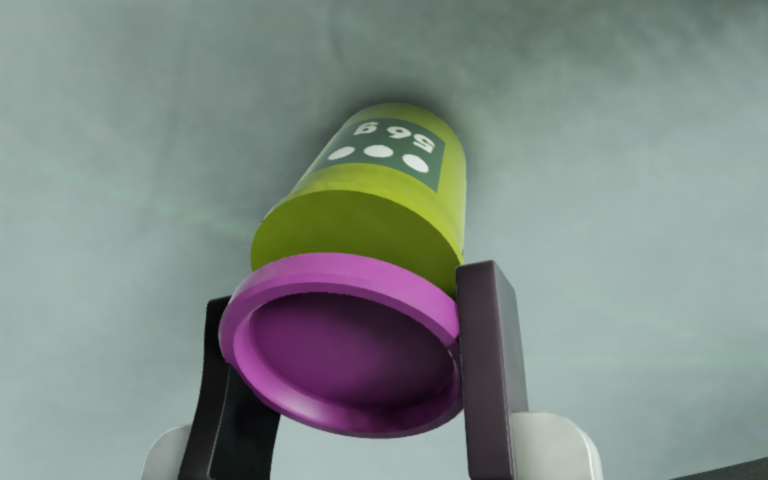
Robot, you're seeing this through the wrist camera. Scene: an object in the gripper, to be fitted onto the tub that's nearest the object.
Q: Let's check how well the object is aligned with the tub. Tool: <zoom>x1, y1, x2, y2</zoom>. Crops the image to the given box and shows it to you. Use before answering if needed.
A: <zoom>160, 30, 610, 480</zoom>
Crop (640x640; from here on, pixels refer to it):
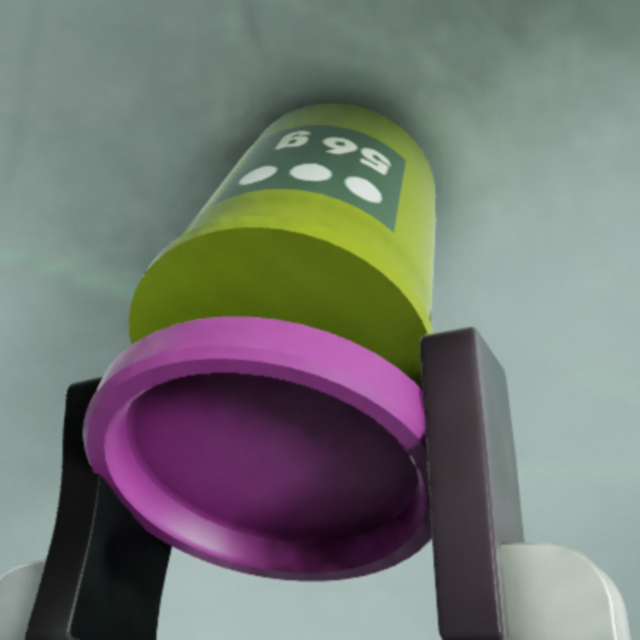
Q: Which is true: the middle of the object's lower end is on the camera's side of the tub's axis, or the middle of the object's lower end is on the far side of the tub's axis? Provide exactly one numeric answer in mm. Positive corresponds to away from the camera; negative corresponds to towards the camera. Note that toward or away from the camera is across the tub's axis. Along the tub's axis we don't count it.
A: 2.5
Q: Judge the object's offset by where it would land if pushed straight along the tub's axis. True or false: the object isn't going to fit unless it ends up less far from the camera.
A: True
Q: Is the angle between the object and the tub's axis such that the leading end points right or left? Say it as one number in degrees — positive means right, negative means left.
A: -2
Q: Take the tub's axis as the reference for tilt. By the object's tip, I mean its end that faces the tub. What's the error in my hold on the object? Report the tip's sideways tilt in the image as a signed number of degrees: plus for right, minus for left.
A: -2°
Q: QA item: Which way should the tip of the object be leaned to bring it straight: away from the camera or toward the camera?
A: The tip should be leaned 4° away from the camera.
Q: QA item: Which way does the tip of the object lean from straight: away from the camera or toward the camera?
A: The tip leans 4° toward the camera.
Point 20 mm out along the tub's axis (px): [246, 458]
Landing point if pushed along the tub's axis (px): [294, 375]
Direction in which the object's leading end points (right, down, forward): [0.16, -0.67, 0.73]
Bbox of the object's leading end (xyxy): [98, 314, 455, 547]
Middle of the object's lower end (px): [273, 446]
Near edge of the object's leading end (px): [313, 324]
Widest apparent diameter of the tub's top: 313 px
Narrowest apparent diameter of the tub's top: 226 px
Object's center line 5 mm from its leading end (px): [266, 476]
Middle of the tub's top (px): [278, 358]
